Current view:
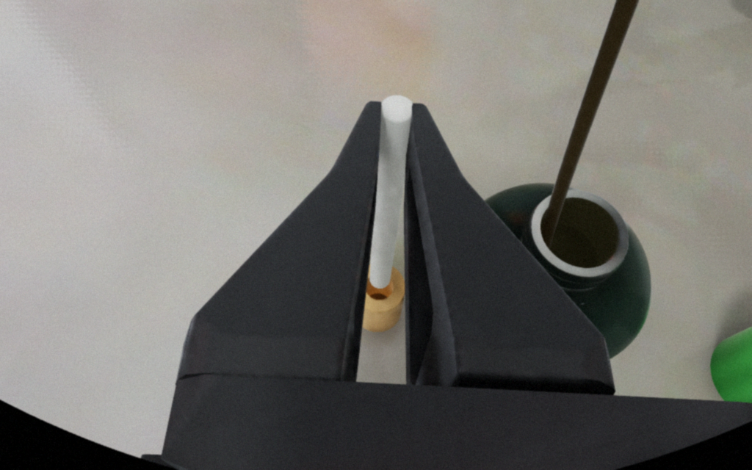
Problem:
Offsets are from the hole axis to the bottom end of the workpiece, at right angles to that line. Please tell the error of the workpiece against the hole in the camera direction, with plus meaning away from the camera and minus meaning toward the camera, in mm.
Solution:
+1.8 mm
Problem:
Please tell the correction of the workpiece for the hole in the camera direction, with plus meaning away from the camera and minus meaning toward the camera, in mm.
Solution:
-1.8 mm
